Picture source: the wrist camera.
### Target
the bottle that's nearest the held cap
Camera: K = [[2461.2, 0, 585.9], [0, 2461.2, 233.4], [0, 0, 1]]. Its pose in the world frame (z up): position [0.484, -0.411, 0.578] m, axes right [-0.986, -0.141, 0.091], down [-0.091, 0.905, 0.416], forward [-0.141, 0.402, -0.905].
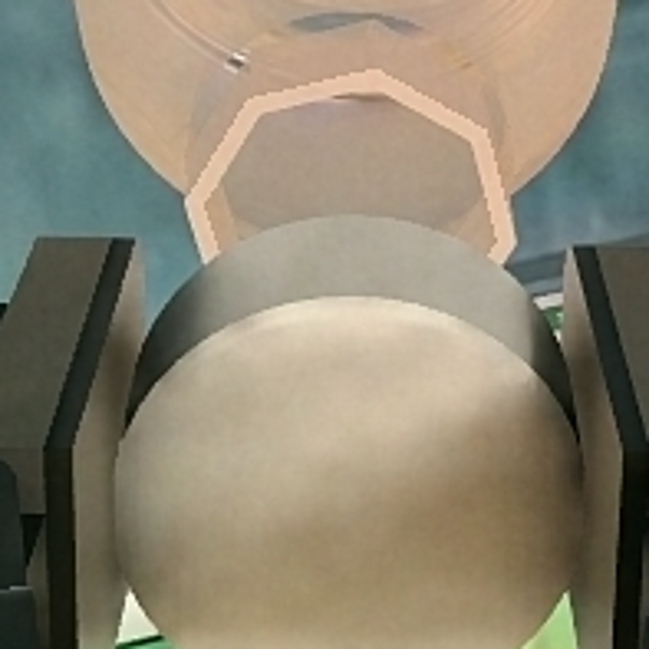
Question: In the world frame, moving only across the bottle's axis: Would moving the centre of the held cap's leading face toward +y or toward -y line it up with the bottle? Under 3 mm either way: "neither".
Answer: -y

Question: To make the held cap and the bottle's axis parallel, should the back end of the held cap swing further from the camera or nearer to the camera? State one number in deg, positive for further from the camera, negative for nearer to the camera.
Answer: 2

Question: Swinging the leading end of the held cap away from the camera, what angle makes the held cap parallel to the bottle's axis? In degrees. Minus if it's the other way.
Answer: -2

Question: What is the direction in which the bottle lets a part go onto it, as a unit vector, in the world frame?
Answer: [0.00, 0.00, -1.00]

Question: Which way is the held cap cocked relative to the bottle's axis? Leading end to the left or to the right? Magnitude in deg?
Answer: right, 1 degree

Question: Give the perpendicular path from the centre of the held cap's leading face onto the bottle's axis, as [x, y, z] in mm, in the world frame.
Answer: [0.5, -5.3, 0.0]

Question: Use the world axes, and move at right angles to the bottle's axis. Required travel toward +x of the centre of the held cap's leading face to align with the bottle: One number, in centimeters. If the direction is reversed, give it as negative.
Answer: 0.05

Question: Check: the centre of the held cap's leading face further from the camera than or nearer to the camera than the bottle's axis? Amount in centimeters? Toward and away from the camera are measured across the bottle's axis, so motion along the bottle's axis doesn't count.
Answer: further, 0.54 cm

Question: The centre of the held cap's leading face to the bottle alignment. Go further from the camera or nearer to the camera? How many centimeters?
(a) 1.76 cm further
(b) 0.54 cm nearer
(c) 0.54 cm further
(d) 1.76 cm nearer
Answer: b

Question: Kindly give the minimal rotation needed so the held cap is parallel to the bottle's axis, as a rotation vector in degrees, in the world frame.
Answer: [-2, -1, 0]

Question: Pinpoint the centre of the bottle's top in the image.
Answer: [352, 222]

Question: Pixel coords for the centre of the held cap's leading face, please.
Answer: [352, 419]

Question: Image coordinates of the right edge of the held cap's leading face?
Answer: [573, 416]

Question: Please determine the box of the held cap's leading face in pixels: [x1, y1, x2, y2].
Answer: [129, 216, 572, 608]

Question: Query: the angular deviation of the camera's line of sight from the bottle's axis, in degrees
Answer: 24 degrees

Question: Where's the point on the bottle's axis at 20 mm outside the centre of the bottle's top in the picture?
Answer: [353, 343]

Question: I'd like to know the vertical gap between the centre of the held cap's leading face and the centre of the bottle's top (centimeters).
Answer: 2.09 cm

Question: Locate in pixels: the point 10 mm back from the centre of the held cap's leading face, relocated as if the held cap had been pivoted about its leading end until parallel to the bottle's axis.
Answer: [353, 493]

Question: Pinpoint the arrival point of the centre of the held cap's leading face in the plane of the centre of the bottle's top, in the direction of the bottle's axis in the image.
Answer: [351, 286]

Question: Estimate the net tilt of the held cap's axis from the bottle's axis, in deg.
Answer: 2 degrees
